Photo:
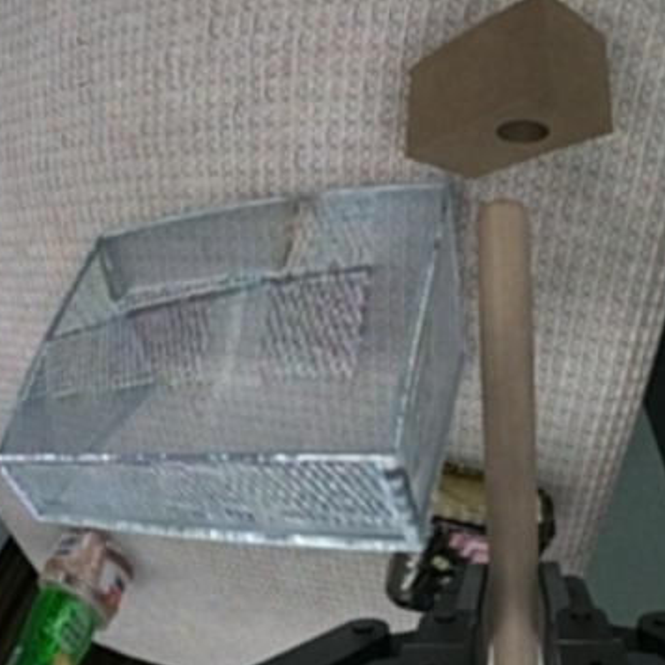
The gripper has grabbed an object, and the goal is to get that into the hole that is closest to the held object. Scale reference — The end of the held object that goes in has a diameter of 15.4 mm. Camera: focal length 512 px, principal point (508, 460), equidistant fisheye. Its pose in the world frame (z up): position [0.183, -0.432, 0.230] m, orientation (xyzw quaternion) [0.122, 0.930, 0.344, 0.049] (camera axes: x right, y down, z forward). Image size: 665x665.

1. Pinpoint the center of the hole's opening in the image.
(522, 132)

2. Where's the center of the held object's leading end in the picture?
(502, 202)

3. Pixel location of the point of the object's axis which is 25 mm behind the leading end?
(505, 284)

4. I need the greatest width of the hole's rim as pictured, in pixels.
53

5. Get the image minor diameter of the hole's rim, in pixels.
24

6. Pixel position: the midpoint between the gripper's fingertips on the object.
(514, 599)

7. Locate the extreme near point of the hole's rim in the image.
(523, 119)

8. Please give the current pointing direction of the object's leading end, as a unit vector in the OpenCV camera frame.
[-0.03, -0.99, -0.14]

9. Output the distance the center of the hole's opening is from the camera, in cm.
16.9 cm

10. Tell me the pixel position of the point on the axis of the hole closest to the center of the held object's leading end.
(523, 207)

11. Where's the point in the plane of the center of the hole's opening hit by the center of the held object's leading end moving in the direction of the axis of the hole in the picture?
(502, 125)

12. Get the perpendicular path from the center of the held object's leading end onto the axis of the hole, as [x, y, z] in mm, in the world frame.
[-5.4, 3.9, -3.9]

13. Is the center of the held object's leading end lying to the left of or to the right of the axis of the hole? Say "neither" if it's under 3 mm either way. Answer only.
Left

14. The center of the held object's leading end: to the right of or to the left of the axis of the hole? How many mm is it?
6 mm left

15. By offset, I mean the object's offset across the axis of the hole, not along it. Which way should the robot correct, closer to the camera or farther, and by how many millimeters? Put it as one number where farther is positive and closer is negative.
+5 mm

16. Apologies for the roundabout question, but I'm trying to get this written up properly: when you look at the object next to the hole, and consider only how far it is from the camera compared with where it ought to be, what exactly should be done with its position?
Move it farther from the camera

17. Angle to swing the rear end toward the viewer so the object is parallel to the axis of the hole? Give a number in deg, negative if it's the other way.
0

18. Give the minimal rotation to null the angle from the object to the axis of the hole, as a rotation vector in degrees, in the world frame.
[0, 1, -1]

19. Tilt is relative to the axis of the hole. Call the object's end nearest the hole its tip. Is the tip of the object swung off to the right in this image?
No.

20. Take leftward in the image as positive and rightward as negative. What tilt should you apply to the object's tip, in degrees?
-2°

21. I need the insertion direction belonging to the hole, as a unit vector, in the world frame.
[-0.21, -0.82, -0.53]
